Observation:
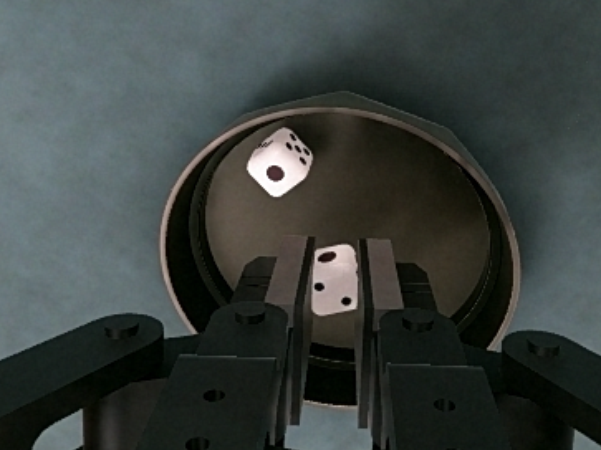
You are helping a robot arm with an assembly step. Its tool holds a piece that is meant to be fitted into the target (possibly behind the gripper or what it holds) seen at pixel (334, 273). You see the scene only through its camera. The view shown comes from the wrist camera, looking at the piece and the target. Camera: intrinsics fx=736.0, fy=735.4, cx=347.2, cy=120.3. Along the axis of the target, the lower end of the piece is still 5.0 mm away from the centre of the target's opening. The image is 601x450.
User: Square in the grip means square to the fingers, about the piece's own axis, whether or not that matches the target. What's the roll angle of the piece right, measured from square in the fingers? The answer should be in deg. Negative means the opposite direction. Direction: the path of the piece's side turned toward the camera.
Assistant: -16
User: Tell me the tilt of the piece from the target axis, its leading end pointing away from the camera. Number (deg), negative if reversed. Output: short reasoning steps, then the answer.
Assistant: If it were straight, the piece would be seen about 36° from end-on
It's seen about 32° from end-on
Its tail end leans 36 - 32 = 4° closer to the camera, so its leading end points farther from the camera
Answer: +4
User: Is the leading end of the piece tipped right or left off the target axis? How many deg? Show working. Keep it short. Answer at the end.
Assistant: Leading end at [333, 265]
10 mm back along its center line: [332, 291]
If it were straight, that would be at [326, 293]
The difference has a component of 5.4 px right
At about 4.86 px/mm, that's 5.4 / 4.86 = 1.1 mm
Its tail end leans asin(1.1 / 10) = 6° that way, so its leading end points left
Answer: 6 degrees left
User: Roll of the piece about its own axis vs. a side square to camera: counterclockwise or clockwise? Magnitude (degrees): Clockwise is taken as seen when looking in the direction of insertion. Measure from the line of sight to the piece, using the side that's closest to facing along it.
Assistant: 15 degrees counterclockwise
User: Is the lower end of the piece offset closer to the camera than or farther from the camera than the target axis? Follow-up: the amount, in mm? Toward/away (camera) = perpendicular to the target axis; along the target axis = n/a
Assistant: 5.8 mm closer
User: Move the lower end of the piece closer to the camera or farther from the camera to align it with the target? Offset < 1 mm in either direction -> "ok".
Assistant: Farther
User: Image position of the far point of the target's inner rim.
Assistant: [303, 400]
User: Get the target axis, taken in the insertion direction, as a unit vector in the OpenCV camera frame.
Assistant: [0.13, -0.41, 0.91]
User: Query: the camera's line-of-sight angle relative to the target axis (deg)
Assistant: 37
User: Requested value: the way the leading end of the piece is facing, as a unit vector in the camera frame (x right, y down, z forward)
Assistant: [0.00, -0.35, 0.94]
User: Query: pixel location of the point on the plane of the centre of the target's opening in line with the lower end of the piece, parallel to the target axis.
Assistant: [337, 252]
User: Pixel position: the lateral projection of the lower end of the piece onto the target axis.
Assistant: [331, 287]
